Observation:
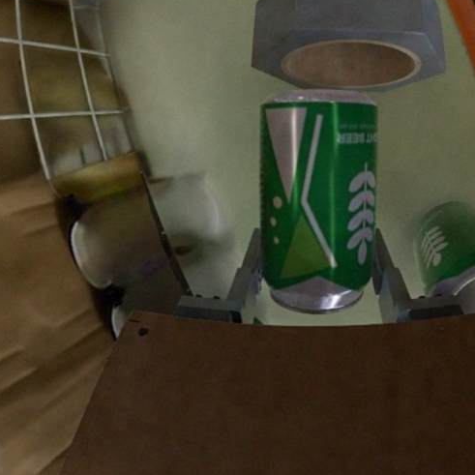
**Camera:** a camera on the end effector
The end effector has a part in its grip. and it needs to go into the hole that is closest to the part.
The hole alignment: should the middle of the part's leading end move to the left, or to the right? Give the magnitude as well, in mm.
17 mm right
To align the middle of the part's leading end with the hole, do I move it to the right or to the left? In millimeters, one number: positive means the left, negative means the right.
-17
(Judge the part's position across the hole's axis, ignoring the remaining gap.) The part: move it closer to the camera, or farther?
Closer
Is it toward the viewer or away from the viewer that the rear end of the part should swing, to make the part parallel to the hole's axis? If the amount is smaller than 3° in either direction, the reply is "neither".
toward
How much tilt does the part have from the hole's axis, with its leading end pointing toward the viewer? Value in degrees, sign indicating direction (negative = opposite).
10.0
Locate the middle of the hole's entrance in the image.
(351, 68)
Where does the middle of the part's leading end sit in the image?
(318, 94)
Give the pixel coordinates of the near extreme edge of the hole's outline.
(354, 42)
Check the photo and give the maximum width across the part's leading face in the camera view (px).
99
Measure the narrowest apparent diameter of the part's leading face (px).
9
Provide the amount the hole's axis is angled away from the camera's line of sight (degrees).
70.4
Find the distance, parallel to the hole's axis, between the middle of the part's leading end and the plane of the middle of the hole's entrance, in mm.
11 mm
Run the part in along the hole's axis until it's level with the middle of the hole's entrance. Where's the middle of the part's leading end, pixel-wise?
(319, 74)
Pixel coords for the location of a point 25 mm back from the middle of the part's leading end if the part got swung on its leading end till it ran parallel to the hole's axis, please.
(318, 141)
